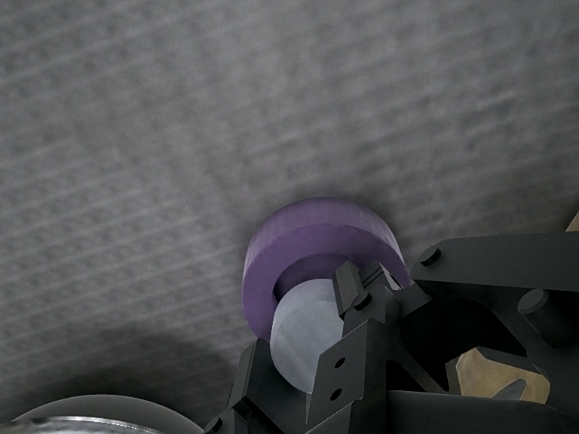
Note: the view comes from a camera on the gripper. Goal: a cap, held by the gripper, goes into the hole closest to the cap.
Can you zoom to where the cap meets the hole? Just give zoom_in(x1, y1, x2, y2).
zoom_in(230, 230, 420, 420)
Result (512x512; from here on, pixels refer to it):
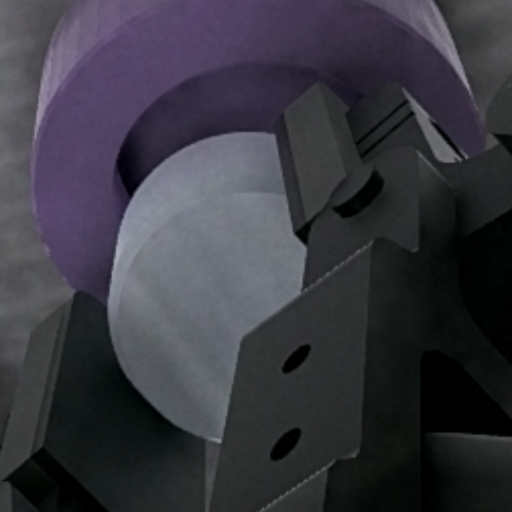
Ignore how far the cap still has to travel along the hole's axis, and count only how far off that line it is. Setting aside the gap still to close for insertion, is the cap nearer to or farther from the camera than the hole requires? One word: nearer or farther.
farther
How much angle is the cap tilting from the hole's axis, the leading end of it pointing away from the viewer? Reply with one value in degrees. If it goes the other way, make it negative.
14
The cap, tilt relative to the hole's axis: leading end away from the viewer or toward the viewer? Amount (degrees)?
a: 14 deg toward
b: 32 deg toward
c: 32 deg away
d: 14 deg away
d
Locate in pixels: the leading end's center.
(249, 259)
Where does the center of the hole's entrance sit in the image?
(259, 189)
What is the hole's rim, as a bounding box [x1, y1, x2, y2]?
[113, 62, 406, 307]
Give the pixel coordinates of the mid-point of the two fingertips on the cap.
(239, 286)
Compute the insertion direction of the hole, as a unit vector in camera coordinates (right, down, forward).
[0.00, -0.44, 0.90]
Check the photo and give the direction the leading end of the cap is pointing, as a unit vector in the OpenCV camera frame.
[0.04, -0.20, 0.98]
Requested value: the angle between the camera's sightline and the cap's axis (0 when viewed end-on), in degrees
23 deg
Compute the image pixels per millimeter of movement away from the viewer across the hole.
7.0
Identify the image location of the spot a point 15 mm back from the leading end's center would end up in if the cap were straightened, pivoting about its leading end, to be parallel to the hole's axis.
(257, 343)
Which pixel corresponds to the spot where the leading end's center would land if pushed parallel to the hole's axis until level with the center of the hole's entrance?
(247, 233)
